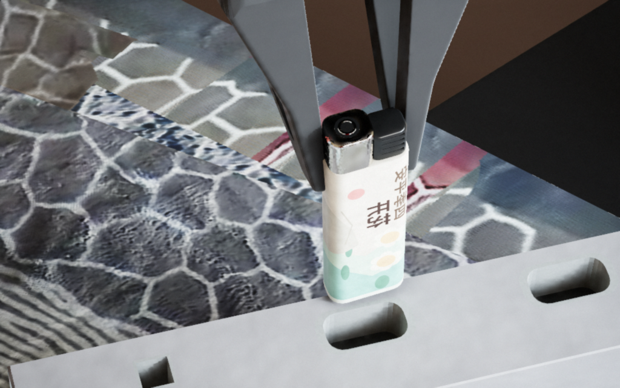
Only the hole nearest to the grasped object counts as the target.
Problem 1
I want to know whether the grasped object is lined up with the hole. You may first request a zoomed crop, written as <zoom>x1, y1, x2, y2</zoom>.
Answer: <zoom>260, 38, 610, 388</zoom>
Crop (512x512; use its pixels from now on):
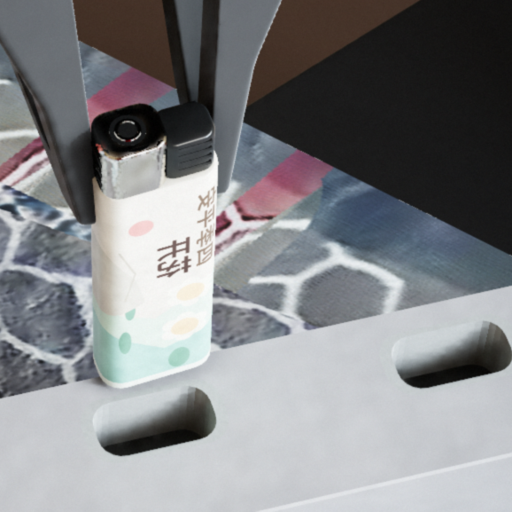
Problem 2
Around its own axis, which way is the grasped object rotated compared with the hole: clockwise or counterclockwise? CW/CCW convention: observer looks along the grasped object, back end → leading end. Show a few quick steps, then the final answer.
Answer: Across its leading end, its midline runs from (96, 371) to (206, 338)
Matched to the hole, that would run from (96, 368) to (207, 341)
So it's rolled about 3° counterclockwise
So: Counterclockwise
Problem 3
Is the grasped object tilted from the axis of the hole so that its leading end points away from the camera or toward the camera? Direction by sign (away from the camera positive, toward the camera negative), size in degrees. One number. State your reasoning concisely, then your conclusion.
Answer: If it were straight, the grasped object would be seen about 35° from end-on
It's seen about 31° from end-on
Its back end leans 35 - 31 = 4° toward the camera, so its leading end points away from the camera
So: 4
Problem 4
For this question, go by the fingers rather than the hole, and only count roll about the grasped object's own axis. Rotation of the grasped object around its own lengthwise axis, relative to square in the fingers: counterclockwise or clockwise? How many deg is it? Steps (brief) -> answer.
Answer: Across its leading end, its midline runs from (96, 371) to (206, 338)
Square in the fingers, that would run from (95, 368) to (207, 341)
So it's rolled about 3° counterclockwise
So: Counterclockwise, 3°
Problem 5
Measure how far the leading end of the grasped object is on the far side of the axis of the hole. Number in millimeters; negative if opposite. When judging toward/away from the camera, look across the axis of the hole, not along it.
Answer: 14.5
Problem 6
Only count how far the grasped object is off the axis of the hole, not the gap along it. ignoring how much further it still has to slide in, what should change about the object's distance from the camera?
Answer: make it closer
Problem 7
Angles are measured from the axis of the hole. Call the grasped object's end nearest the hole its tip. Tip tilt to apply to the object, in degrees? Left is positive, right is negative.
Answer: +2°
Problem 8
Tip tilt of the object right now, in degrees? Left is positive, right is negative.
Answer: -2°
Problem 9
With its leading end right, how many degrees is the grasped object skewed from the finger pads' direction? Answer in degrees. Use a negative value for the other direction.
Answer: 1
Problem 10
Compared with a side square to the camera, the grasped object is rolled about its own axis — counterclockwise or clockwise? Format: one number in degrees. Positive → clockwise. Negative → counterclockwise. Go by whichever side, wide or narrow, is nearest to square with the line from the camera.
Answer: -20
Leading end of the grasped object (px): (151, 355)
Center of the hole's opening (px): (154, 420)
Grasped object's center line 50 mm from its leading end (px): (153, 216)
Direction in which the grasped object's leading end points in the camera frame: [0.01, 0.55, 0.83]
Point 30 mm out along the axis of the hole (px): (161, 334)
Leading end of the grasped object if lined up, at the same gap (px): (155, 415)
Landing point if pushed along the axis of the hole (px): (151, 360)
